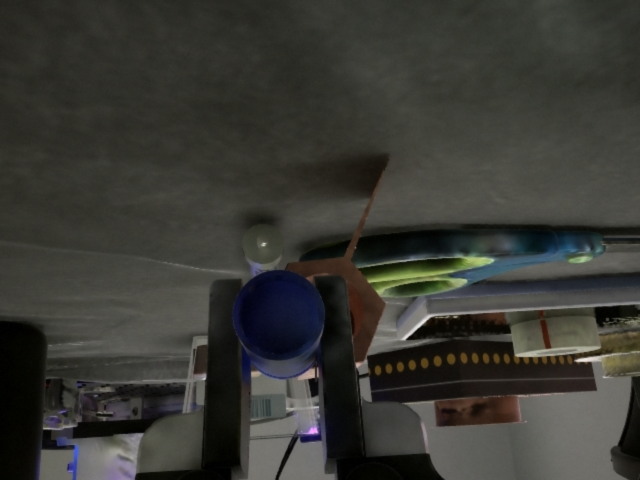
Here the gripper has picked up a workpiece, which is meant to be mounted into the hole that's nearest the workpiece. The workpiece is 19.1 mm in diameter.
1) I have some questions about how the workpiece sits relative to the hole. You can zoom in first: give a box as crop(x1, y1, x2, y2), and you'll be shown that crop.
crop(110, 210, 380, 480)
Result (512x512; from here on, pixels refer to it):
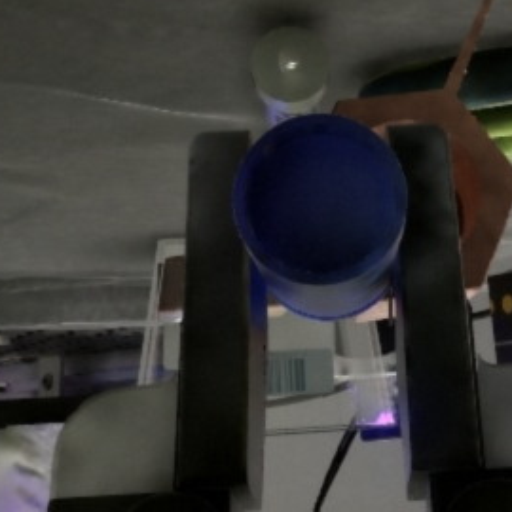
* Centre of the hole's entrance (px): x=408, y=191
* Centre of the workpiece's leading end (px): x=328, y=246
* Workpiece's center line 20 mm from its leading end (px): x=325, y=221
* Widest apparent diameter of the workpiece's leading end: 148 px
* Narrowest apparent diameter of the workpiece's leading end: 146 px
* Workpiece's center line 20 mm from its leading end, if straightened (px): x=328, y=222
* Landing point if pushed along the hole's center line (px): x=328, y=249
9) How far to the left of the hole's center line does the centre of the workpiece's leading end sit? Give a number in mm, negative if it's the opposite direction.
10.5
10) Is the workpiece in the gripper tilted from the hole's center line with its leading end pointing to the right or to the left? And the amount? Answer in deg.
1° right
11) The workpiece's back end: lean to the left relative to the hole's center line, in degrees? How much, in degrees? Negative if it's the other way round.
1
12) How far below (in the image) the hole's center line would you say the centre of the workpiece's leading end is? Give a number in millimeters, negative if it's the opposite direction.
7.8
